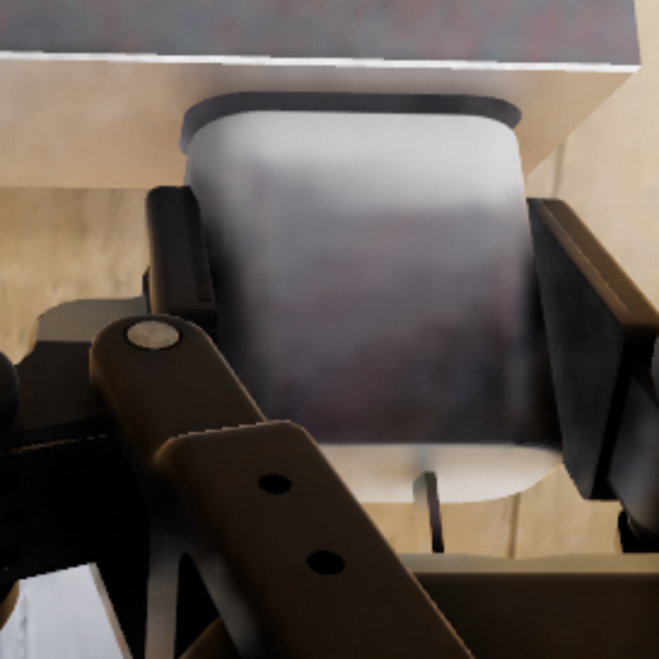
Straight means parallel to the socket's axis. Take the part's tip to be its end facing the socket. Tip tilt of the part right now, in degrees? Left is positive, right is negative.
+2°
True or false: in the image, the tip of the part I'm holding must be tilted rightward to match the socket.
True
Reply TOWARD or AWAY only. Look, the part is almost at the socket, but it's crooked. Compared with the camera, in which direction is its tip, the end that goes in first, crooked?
AWAY
